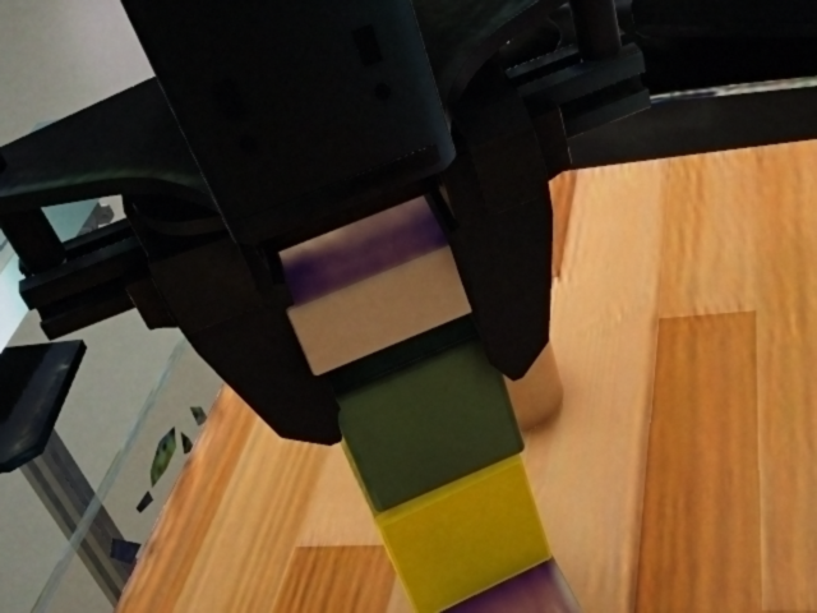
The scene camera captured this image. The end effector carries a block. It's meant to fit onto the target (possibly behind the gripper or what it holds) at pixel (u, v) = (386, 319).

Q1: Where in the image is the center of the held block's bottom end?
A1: (379, 295)
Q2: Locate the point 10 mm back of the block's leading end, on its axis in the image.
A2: (361, 250)
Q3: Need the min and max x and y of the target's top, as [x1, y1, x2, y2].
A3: [291, 248, 491, 400]
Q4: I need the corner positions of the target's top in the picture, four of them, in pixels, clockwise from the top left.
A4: (291, 310), (439, 248), (491, 330), (326, 400)
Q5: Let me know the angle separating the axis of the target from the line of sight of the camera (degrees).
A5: 55
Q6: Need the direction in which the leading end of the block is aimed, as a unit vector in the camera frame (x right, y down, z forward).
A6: [0.28, 0.75, 0.59]
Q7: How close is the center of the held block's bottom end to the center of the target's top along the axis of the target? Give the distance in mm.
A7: 9 mm
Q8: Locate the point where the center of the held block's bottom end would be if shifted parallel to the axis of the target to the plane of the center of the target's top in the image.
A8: (393, 333)
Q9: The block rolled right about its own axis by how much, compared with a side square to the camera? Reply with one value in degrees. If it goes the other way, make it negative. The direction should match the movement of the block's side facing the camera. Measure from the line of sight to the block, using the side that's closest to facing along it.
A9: 2
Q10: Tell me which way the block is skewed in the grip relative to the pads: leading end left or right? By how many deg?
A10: 0 degrees
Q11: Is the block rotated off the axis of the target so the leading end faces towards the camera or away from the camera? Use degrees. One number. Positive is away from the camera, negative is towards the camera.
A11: 1
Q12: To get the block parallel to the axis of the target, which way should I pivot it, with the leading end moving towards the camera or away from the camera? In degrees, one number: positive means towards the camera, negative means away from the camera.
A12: 1
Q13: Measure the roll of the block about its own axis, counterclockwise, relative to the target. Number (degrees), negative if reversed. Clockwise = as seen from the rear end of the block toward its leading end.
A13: -1
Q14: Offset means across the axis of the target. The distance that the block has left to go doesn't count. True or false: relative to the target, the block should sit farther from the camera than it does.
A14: True
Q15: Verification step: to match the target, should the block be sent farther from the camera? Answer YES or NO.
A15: YES
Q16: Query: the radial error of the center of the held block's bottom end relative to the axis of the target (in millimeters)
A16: 5
